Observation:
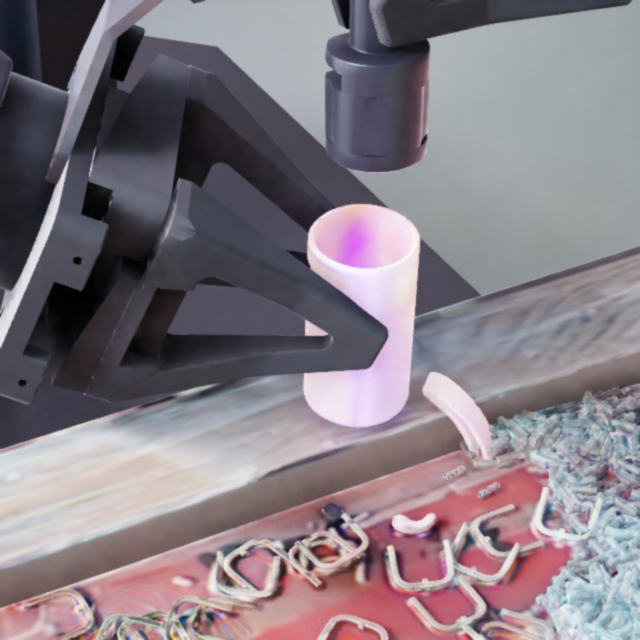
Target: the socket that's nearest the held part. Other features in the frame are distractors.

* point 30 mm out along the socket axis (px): (368, 147)
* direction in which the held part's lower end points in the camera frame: [0.00, 0.85, 0.53]
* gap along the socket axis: 28.2 mm
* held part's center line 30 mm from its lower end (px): (377, 48)

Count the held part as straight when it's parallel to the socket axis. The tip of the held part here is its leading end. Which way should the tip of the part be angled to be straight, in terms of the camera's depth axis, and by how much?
Away from the camera, 8°

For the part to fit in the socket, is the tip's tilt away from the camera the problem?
No
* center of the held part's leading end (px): (376, 150)
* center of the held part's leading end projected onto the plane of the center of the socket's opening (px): (371, 234)

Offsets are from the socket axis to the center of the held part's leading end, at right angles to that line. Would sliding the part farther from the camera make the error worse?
Yes

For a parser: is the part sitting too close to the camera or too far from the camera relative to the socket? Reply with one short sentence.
It is too far from the camera.
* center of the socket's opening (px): (364, 236)

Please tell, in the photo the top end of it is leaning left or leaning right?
left

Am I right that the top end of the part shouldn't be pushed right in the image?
No
